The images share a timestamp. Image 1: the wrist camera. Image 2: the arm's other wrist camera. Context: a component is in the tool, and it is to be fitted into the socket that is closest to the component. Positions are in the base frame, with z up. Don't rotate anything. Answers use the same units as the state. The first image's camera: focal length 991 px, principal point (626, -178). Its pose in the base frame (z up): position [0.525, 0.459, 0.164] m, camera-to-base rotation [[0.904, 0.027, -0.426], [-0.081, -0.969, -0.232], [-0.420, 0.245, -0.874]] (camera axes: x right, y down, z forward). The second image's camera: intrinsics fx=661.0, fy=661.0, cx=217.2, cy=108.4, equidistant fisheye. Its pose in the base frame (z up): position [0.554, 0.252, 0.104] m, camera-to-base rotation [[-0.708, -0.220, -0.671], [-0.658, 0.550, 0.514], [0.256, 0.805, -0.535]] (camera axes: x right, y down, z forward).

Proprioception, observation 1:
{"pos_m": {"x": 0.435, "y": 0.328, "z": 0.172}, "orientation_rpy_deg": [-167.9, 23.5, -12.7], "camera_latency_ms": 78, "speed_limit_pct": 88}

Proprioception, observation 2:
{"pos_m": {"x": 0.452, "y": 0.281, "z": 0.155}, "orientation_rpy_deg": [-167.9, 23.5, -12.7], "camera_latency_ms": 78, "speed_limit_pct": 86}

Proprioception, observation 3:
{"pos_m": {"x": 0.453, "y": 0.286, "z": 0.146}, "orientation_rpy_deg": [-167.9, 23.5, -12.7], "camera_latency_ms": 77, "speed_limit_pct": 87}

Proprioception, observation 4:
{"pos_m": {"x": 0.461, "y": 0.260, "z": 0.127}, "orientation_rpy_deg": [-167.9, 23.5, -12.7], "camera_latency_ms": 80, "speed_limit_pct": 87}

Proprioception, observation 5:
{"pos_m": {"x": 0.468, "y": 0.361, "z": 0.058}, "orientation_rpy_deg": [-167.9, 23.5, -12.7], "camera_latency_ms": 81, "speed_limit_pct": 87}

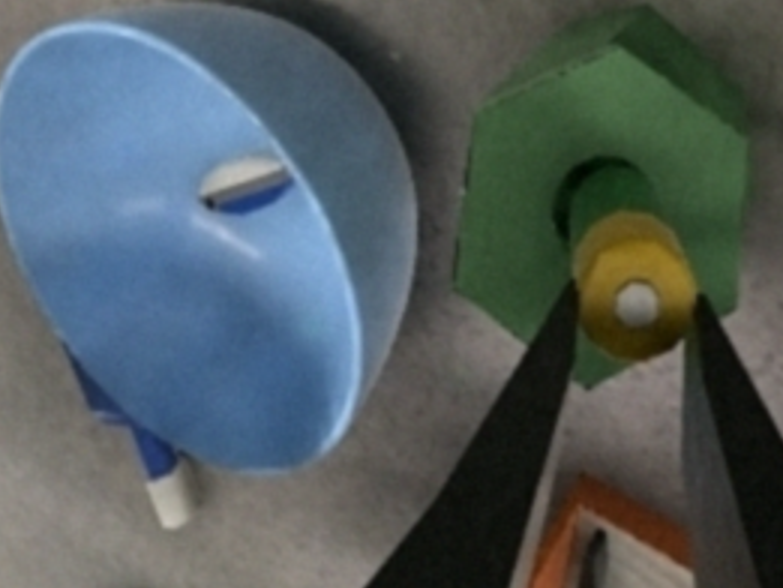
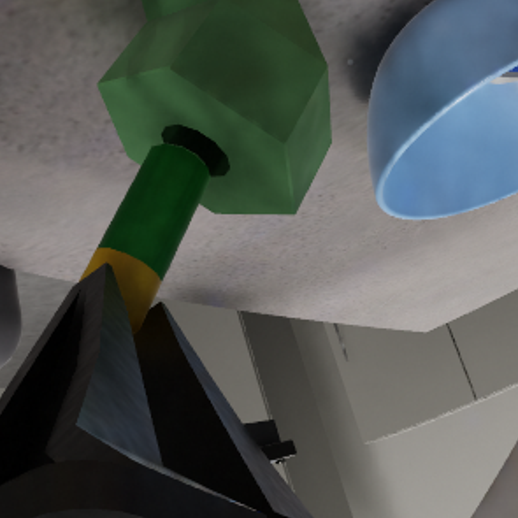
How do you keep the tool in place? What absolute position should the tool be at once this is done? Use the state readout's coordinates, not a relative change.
{"x": 0.468, "y": 0.361, "z": 0.058}

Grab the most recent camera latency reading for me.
81 ms

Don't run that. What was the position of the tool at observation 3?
{"x": 0.453, "y": 0.286, "z": 0.146}
